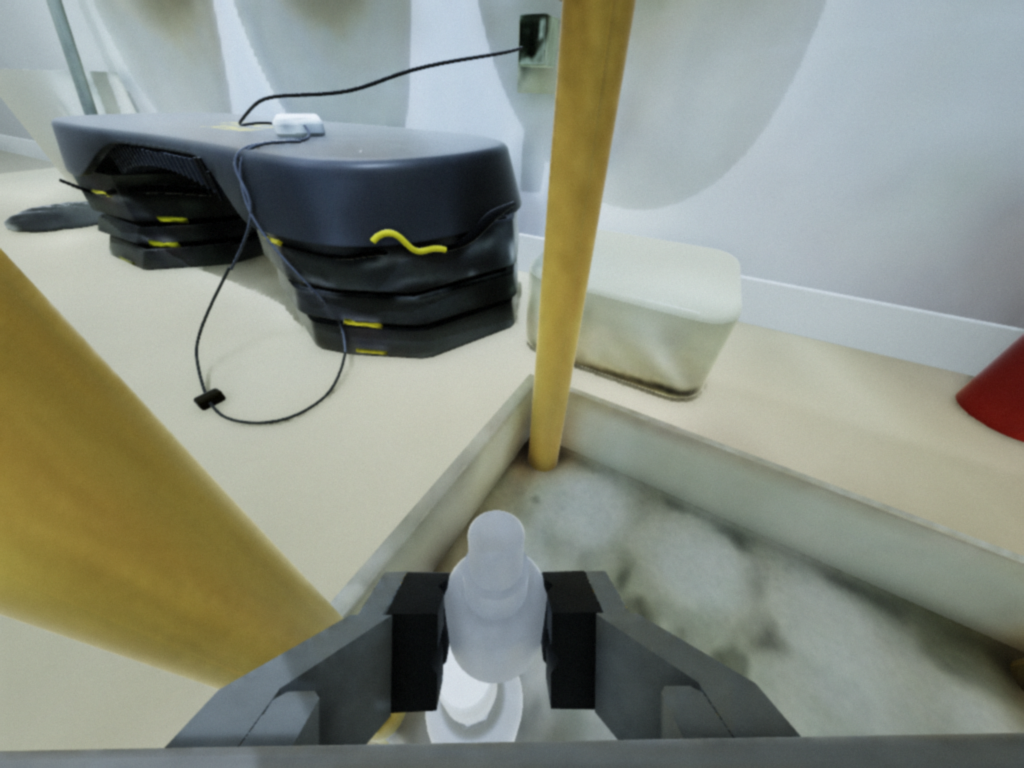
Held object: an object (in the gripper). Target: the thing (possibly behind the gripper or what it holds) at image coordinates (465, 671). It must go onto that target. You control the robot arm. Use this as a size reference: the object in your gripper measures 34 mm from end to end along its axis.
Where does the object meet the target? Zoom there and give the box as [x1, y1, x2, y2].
[350, 448, 670, 768]
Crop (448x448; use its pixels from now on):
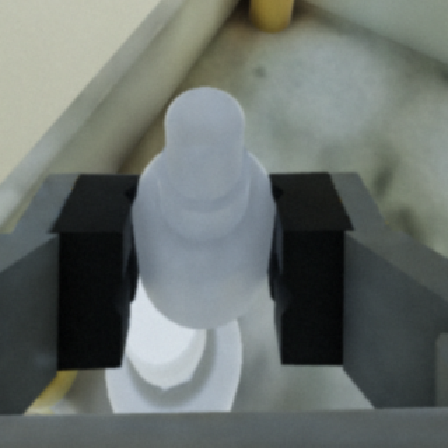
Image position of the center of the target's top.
(161, 313)
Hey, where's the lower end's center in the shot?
(204, 248)
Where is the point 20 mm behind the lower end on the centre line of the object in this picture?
(204, 177)
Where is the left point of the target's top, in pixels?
(120, 313)
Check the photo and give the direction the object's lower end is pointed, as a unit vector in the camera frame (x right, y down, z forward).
[-0.03, 0.87, 0.50]
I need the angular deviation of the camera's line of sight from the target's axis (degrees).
10.3°
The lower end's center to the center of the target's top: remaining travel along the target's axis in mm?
Unclear from nearly end-on: about 24 to 38 mm. A side view would help.
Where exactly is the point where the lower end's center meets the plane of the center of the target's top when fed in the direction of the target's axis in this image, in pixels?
(205, 292)
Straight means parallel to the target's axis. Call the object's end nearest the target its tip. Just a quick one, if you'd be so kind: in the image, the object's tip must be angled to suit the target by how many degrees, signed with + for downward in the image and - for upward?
-11.2°
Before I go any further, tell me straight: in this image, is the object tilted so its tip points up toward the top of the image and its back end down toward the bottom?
No
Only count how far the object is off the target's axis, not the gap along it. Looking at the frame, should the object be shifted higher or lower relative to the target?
Lower
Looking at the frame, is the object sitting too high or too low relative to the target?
Too high
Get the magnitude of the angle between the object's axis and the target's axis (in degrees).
11.2°
